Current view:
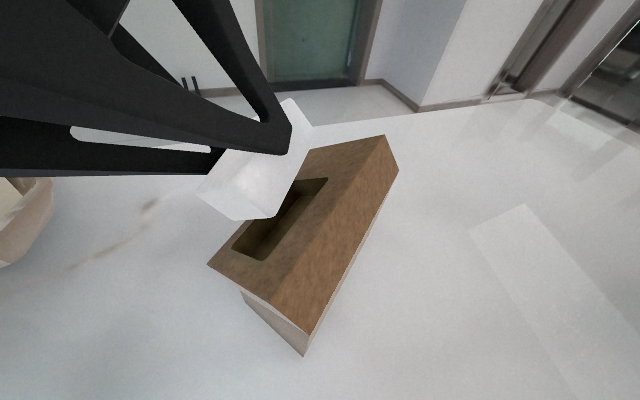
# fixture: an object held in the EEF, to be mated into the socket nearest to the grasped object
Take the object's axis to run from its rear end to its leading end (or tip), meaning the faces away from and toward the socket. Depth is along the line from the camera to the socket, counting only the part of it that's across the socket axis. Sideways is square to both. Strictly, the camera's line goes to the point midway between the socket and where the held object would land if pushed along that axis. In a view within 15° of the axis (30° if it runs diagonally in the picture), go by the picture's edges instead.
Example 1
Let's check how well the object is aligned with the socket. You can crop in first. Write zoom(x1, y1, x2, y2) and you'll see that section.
zoom(180, 80, 410, 310)
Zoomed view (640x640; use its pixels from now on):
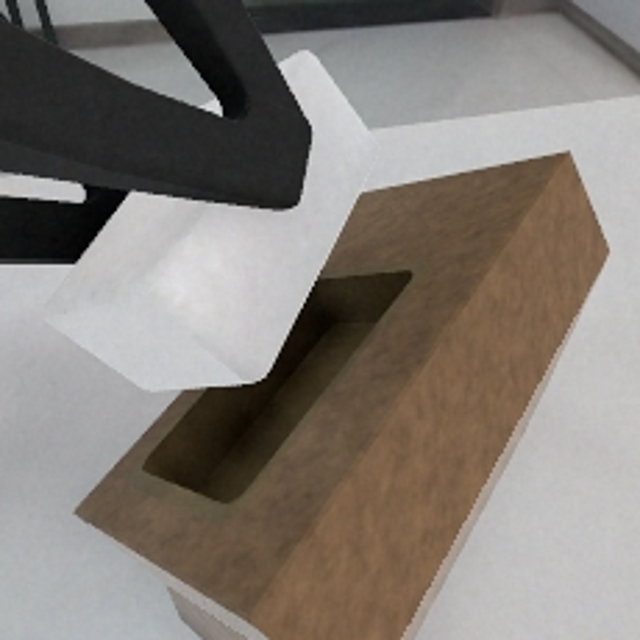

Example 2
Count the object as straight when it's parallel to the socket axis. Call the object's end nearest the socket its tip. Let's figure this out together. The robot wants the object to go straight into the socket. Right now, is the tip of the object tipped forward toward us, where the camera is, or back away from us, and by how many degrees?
Back away from us, 5 degrees.

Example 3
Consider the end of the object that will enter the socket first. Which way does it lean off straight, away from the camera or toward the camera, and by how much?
Away from the camera, 5°

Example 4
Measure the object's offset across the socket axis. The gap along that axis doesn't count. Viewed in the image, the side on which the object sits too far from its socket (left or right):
Right

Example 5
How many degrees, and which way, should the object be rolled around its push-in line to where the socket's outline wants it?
10° clockwise.

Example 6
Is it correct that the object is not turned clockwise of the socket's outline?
Yes

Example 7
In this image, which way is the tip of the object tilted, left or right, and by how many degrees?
Right, 7 degrees

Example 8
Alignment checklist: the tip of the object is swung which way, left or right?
right

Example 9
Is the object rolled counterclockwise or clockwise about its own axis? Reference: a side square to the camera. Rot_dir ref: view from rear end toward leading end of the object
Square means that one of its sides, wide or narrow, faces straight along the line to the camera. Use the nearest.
counterclockwise
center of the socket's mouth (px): (278, 368)
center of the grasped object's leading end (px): (270, 267)
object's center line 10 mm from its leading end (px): (232, 229)
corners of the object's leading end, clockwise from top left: (268, 190), (386, 147), (271, 387), (145, 395)
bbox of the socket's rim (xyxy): [136, 270, 417, 509]
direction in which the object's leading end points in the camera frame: [0.54, 0.59, 0.59]
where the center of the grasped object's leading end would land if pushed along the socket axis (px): (322, 336)
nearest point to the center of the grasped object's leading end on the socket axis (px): (222, 302)
